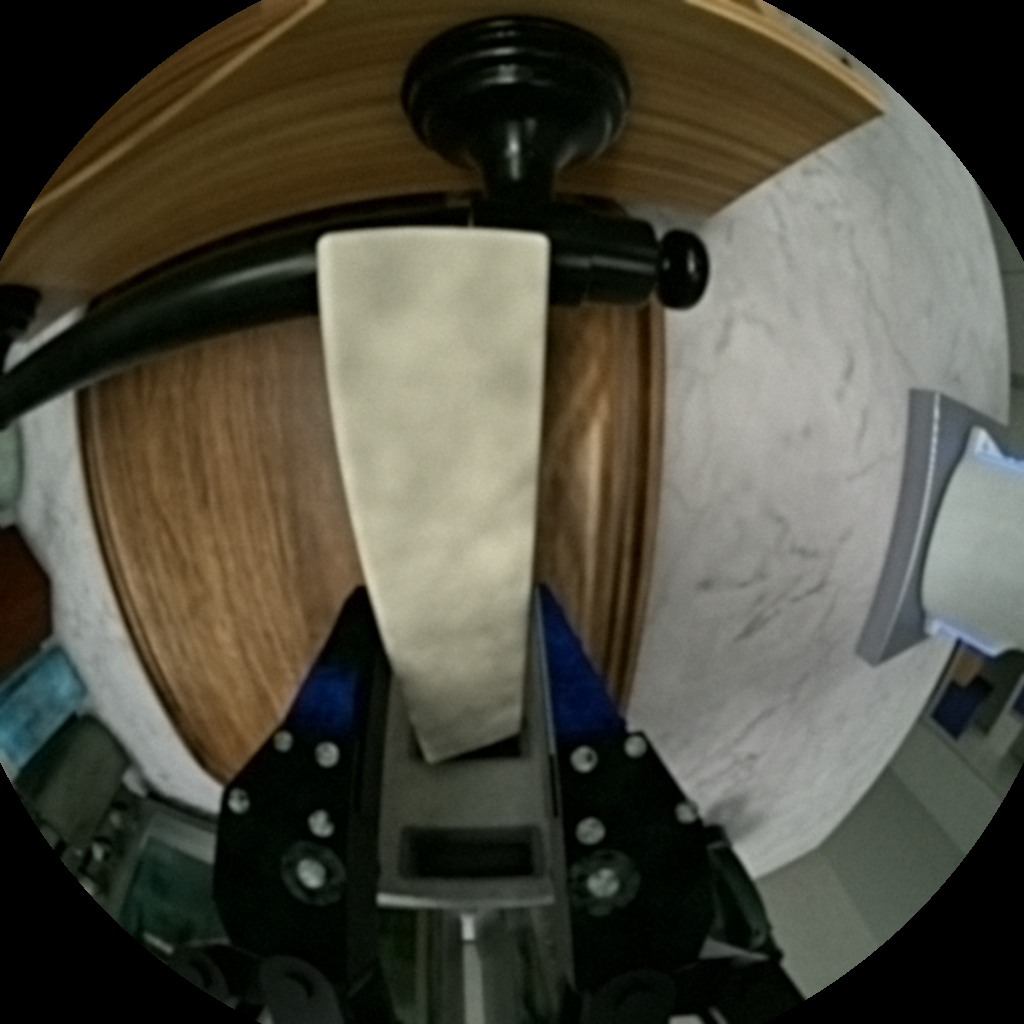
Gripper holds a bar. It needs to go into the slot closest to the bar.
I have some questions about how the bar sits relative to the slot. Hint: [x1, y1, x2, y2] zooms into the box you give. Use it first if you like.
[160, 420, 620, 880]
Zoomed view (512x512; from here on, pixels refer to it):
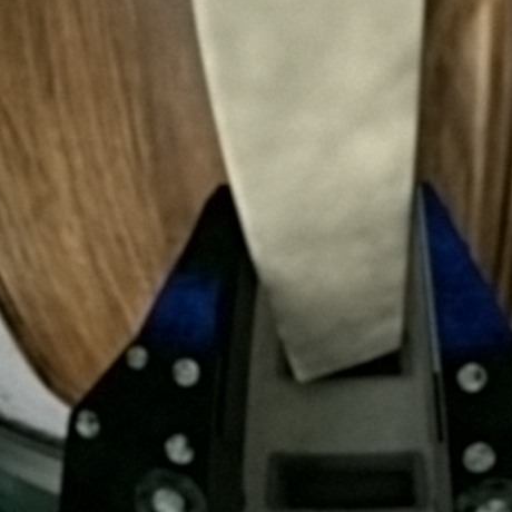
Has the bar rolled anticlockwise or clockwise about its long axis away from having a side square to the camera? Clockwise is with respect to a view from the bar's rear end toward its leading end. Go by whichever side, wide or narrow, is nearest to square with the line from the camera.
anticlockwise
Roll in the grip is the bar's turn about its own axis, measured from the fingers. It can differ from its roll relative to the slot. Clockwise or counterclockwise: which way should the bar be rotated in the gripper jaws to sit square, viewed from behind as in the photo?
Clockwise
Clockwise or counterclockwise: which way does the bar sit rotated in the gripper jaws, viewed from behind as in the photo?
Counterclockwise
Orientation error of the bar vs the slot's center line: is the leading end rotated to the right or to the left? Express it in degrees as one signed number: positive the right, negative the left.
0
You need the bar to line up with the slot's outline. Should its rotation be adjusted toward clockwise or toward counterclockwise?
It should be adjusted toward clockwise.
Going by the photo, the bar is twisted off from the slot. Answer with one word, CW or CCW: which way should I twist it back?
CW
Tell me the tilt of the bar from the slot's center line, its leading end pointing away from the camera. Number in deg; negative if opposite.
+4
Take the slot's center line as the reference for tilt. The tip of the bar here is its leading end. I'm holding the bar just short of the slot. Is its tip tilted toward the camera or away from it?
Away from the camera.
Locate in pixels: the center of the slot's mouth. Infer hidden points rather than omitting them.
x=344, y=355
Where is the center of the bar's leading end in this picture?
x=343, y=350
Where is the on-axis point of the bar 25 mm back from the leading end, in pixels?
x=337, y=304
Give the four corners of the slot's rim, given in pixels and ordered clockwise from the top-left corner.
x=288, y=334, x=400, y=333, x=404, y=375, x=284, y=376
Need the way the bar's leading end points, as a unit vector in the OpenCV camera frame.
[-0.02, 0.85, 0.52]
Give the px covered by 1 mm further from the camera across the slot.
2.9
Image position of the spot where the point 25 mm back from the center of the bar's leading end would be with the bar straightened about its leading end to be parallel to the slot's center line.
x=336, y=298
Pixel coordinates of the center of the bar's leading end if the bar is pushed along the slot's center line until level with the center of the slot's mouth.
x=344, y=355
